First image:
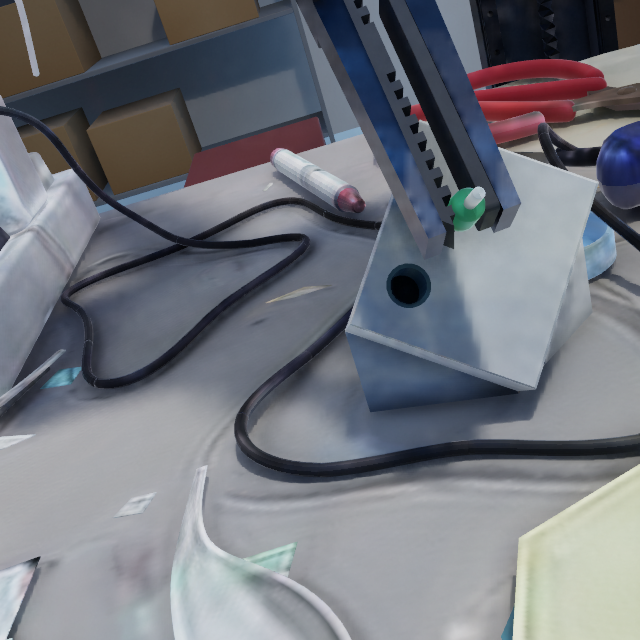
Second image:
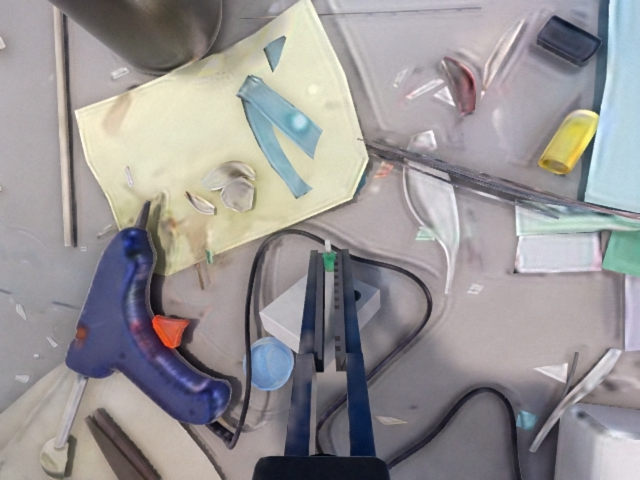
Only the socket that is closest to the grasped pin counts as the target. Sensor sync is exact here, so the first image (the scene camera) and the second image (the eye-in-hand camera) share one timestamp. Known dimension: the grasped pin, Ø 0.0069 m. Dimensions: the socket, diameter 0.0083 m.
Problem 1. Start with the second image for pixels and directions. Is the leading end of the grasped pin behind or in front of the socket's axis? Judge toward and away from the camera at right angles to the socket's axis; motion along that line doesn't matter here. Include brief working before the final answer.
The second image: leading end at (330, 268), socket at (351, 295)
The first image: leading end at (459, 215), socket at (408, 285)
Let g be the gap along the axis, d the offset away from the second image's camera, and s the offset to the right in the second image
s ≈ -9.4 mm
In the second image it looks 14.0 mm out along the axis: 0.72 g + 0.69 d + 0.03 s = 14.0
In the first image it looks -2.6 mm across the axis (right is positive): 0.93 d - 0.37 s = -2.6
Solving: g = 26.1 mm, d = -6.5 mm
Answer: in front
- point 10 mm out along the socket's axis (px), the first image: (416, 278)
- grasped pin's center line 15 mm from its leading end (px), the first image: (476, 195)
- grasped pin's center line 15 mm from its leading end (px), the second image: (327, 243)
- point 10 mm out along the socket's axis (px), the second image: (350, 282)
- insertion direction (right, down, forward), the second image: [0.13, 0.83, 0.54]
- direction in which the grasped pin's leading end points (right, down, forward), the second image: [0.10, 0.84, 0.53]
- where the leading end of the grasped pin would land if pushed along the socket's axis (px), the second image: (335, 306)
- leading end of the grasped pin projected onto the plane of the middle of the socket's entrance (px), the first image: (433, 243)

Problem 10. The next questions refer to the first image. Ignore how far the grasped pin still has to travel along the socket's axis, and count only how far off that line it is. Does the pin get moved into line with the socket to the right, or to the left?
left

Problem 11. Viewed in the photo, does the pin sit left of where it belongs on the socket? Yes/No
No
